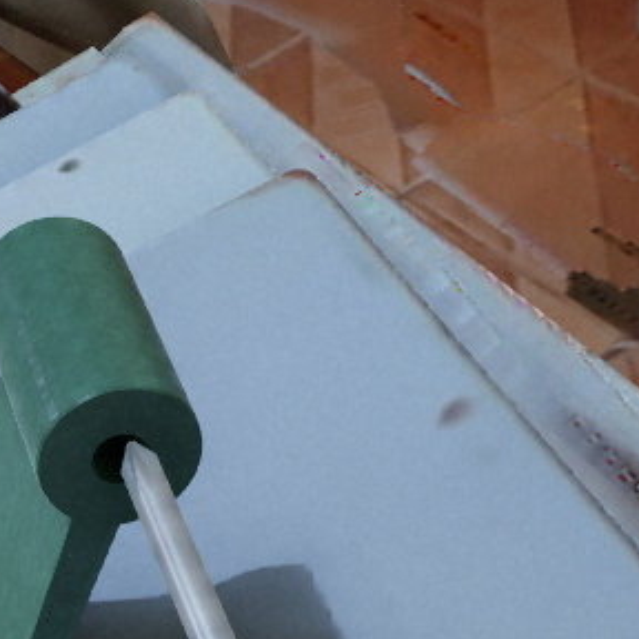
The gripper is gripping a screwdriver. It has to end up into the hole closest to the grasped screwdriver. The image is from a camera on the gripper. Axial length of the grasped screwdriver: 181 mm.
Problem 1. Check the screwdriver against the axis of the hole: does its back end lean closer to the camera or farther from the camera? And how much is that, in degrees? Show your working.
If it were straight, the screwdriver would be seen about 39° from end-on
It's seen about 38° from end-on
Its back end leans 39 - 38 = 1° closer to the camera, so its leading end points farther from the camera
Answer: Closer, 1 degree

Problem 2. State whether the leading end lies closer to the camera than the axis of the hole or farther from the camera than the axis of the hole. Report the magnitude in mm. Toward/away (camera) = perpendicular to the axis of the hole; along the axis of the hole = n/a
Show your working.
Leading end at (129, 442), hole at (121, 459)
Gap along the axis ≈ 3.5 mm
Pushed straight in, it lands at (123, 425)
Its miss has a component of 30.5 px closer to the camera
Scale that way ≈ 6.24 px/mm
Offset = 30.5 / 6.24 = 4.9 mm
Answer: Closer, 4.9 mm

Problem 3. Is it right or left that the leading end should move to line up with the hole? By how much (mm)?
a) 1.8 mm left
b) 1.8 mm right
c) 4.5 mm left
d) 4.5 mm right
a

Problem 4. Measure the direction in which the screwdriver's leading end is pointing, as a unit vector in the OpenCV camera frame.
[-0.31, -0.66, 0.68]

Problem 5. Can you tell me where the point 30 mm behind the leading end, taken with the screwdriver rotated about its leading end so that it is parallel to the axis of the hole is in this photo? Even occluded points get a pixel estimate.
(193, 598)
